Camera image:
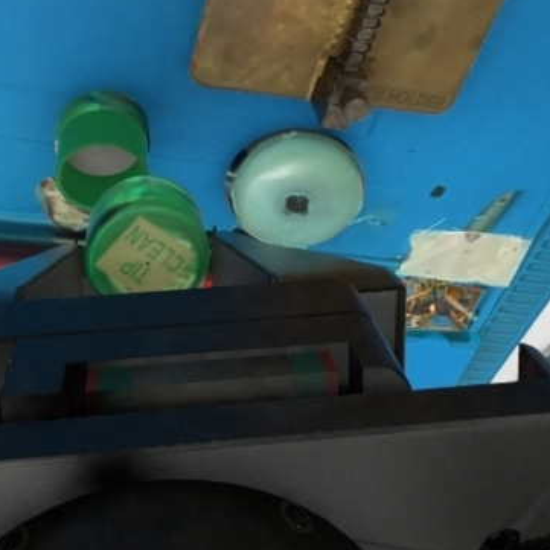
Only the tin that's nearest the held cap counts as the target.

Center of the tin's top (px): (102,177)
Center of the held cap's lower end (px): (145,231)
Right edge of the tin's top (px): (149,175)
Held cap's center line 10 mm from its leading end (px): (146,249)
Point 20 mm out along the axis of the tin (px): (101,232)
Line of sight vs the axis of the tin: 43°
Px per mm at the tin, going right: 3.6
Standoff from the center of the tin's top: 21 mm
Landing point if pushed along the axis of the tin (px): (142,174)
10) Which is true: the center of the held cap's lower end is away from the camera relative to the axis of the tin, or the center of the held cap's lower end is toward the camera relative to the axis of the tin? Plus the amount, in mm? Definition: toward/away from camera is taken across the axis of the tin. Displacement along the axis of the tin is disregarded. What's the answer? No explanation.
Toward, 1 mm
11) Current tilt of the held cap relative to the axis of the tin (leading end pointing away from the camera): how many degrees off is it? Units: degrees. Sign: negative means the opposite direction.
22
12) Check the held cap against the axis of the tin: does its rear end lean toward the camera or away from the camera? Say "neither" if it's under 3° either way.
Toward
